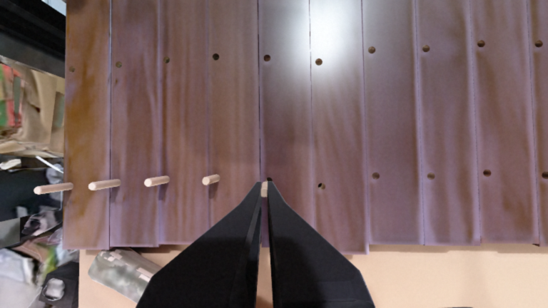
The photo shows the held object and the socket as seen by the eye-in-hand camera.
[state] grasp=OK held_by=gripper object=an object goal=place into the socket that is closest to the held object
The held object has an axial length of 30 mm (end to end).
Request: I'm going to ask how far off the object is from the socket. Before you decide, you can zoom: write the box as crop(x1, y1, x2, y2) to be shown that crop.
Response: crop(220, 130, 320, 230)
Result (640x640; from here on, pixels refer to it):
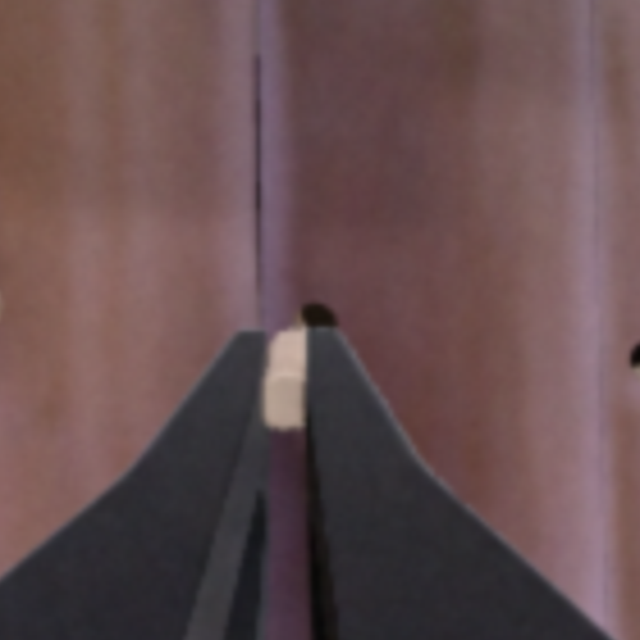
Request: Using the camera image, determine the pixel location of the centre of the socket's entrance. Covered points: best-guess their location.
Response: (314, 325)
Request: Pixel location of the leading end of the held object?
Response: (292, 352)
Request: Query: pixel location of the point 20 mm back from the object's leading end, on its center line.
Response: (288, 382)
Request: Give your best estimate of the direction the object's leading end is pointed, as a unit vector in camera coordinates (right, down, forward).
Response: [-0.03, 0.02, 1.00]
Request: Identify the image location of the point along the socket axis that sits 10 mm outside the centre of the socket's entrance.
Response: (307, 336)
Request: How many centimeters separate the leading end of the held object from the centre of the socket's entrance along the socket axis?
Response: Unclear when looking along the axis: about 0 to 0.5 cm. A side view would help.
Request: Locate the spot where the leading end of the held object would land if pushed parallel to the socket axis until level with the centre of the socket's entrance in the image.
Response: (294, 349)
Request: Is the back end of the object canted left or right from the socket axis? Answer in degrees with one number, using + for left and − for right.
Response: -4
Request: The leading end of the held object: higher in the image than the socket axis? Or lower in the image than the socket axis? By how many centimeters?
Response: 0.3 cm lower
